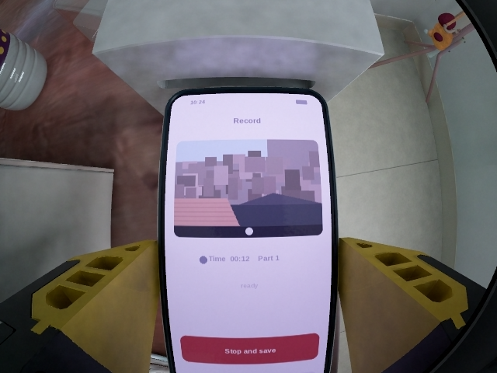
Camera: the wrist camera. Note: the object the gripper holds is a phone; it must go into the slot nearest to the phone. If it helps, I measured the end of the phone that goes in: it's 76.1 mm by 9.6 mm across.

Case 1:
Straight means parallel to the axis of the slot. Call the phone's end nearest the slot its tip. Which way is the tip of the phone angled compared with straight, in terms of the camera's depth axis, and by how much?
Away from the camera, 10°
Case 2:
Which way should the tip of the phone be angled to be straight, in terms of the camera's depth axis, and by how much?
Toward the camera, 10°
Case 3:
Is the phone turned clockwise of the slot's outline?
No.
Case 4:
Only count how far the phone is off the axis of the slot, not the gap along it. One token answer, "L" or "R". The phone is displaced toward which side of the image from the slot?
R
